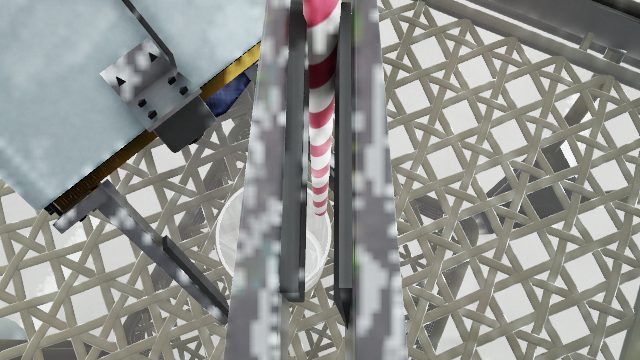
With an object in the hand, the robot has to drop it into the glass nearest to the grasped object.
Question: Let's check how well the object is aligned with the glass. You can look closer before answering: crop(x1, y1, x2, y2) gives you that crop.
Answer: crop(110, 0, 450, 340)
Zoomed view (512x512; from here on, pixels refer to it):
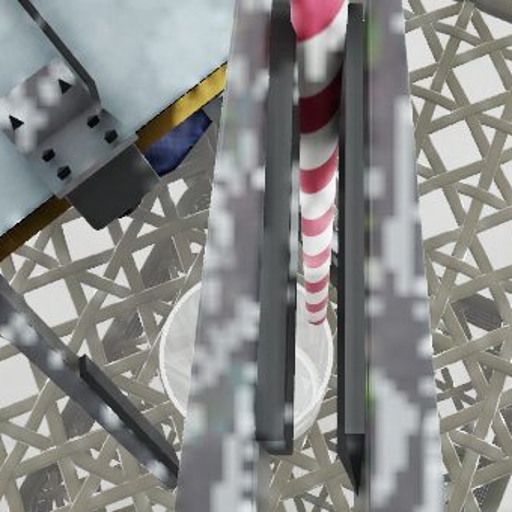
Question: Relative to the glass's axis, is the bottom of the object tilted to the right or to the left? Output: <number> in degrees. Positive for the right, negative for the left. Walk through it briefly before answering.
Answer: Bottom at (316, 315)
50 mm back along its center line: (316, 273)
If it were straight, that would be at (316, 275)
The difference has a component of 0.4 px to the right
At about 3.84 px/mm, that's 0.4 / 3.84 = 0.1 mm
Its upper end leans asin(0.1 / 50) = 0° that way
Answer: 0
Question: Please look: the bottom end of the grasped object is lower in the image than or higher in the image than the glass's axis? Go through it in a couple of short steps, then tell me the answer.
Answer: Bottom at (316, 315), glass at (246, 351)
Gap along the axis ≈ 6.5 mm
Pushed straight in, it lands at (316, 319)
Its miss has a component of 31.9 px toward the top of the picture
Scale that way ≈ 2.97 px/mm
Offset = 31.9 / 2.97 = 10.7 mm
Answer: Higher
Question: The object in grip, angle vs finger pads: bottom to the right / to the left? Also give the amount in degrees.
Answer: 0 degrees
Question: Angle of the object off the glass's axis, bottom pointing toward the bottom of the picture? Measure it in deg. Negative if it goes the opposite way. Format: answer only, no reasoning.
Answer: 1
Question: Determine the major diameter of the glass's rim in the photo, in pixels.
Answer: 166
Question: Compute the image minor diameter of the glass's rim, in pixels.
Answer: 160
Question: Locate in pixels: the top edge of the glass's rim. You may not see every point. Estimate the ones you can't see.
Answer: (248, 271)
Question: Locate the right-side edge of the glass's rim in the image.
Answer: (328, 351)
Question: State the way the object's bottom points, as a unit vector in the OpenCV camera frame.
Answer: [0.00, 0.28, 0.96]
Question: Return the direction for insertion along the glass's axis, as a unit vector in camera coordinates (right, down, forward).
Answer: [0.00, 0.27, 0.96]
